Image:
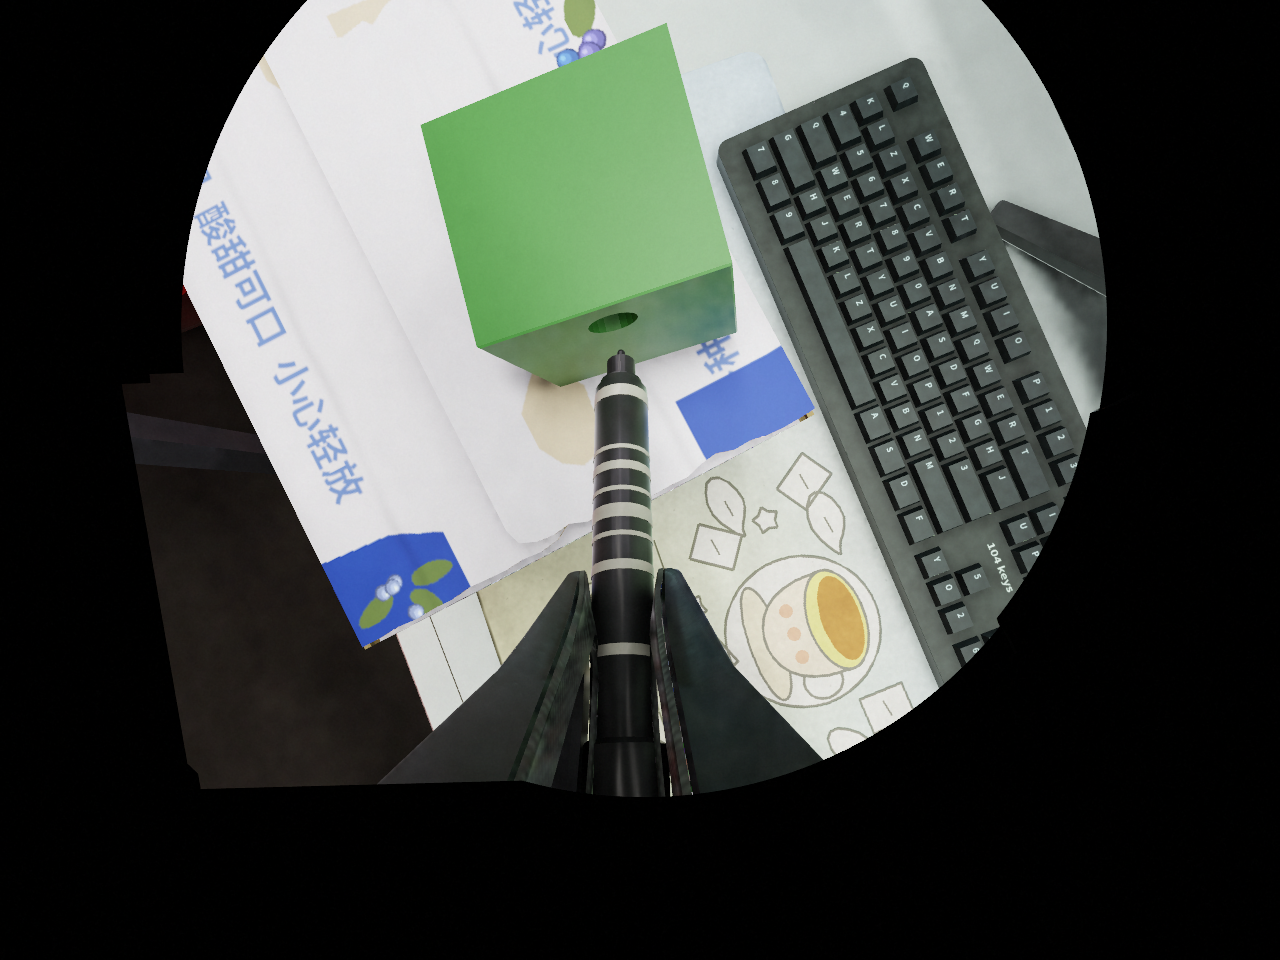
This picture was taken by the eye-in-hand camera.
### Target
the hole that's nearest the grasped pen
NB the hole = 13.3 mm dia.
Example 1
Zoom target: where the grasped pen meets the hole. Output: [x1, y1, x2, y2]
[530, 250, 800, 520]
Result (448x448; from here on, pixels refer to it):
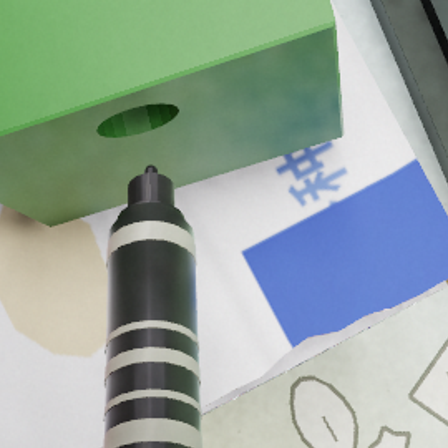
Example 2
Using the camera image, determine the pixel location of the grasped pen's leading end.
(151,166)
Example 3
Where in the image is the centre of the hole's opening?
(137,121)
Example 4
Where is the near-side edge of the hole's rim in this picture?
(134,107)
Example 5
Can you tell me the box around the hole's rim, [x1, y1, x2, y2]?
[97, 103, 178, 137]
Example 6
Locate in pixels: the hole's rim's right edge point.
(179,109)
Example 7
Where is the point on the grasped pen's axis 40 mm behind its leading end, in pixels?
(153,404)
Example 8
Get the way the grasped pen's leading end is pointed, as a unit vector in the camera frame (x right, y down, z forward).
[-0.02, -0.88, 0.48]
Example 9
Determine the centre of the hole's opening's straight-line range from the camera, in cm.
15.8 cm
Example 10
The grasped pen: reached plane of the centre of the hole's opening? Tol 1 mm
no
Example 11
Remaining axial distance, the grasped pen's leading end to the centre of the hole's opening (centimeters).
0.93 cm
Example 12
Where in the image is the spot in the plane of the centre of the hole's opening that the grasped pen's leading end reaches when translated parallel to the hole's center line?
(135,107)
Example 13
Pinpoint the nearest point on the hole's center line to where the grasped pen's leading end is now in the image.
(152,177)
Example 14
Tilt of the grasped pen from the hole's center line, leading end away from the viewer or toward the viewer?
away
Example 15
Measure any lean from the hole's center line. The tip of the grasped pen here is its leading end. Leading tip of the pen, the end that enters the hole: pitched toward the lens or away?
Away
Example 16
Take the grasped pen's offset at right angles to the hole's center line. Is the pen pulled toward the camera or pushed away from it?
pulled
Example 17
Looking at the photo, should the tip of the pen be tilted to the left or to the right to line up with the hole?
To the left.
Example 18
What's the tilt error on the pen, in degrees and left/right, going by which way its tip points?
11° right
